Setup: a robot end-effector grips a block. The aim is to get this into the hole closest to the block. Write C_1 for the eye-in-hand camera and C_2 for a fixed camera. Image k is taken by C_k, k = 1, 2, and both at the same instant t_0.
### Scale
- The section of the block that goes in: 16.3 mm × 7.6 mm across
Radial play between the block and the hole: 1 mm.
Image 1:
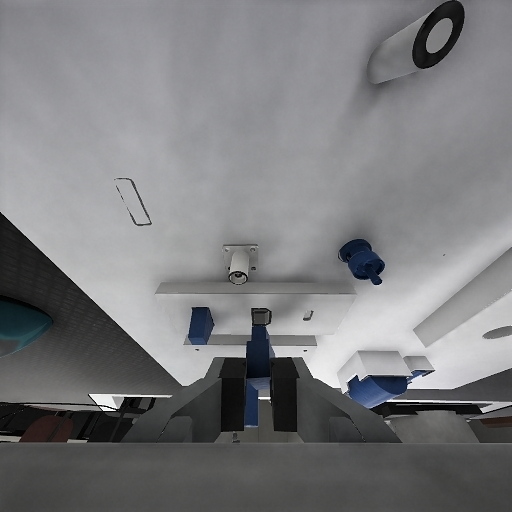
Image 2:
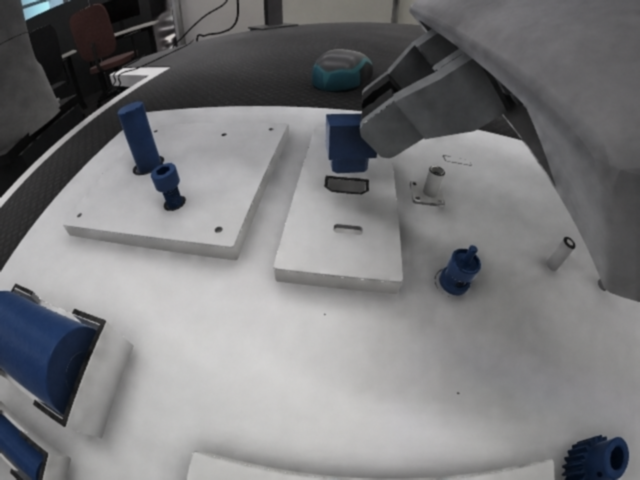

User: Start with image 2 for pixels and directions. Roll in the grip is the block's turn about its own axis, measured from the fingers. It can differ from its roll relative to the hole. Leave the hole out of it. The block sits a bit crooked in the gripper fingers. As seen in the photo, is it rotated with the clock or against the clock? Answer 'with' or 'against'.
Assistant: against

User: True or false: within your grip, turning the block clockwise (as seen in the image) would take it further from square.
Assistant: False

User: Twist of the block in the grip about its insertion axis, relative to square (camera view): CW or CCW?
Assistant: CCW

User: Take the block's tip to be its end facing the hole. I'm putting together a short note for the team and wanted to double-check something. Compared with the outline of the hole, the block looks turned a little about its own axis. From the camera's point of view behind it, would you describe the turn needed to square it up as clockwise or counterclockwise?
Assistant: Clockwise

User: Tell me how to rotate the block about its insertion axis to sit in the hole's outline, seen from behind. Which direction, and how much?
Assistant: Clockwise, 14 degrees

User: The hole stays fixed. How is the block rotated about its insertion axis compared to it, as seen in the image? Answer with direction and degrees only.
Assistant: counterclockwise 14 degrees
